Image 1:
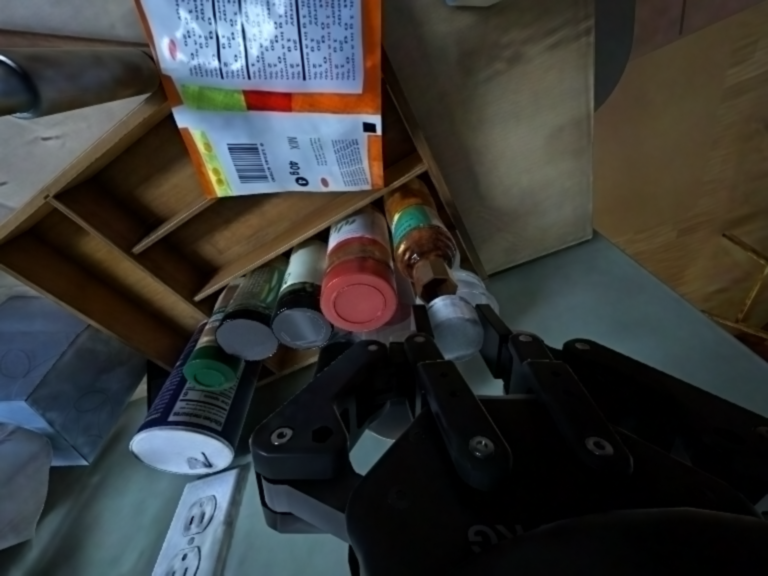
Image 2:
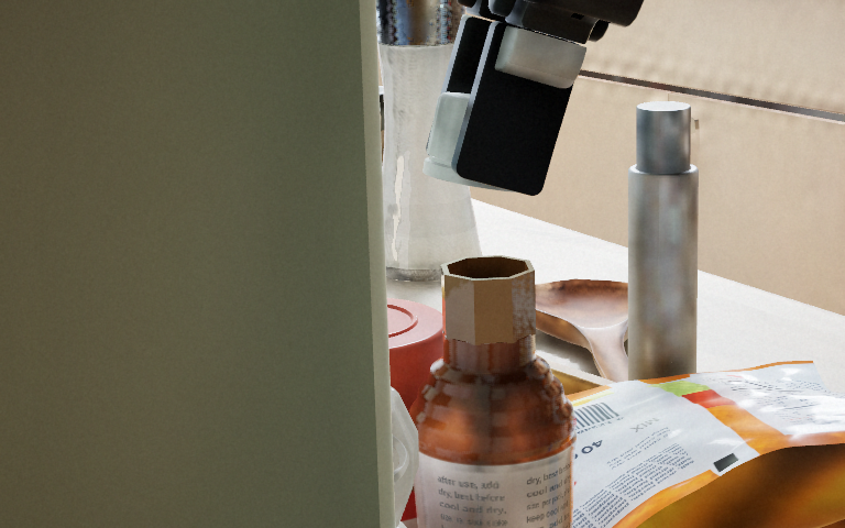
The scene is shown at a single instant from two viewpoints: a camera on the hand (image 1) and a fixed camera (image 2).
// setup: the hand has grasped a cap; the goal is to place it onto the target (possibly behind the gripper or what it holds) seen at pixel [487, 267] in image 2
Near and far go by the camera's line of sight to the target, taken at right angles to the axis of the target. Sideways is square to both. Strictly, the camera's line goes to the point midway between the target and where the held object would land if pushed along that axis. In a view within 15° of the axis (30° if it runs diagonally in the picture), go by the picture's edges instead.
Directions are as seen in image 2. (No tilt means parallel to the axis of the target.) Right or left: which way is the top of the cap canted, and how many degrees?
Right, 10 degrees
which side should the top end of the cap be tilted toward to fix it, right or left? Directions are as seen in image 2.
left
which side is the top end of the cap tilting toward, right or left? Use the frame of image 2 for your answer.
right
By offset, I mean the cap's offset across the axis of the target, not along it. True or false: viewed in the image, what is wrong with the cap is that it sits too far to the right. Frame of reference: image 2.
False
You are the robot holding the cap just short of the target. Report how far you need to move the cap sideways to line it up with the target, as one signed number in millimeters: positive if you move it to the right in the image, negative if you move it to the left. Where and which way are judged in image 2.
+1.0 mm
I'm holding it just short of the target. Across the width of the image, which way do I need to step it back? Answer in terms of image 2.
To the right.
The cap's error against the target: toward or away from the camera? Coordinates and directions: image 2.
Toward
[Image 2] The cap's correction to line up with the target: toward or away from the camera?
Away
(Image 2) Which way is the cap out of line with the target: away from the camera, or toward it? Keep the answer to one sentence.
It is out of line toward the camera.
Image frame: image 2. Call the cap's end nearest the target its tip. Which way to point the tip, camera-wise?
Away from the camera.
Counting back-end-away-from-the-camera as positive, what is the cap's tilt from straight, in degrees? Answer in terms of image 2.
7 degrees
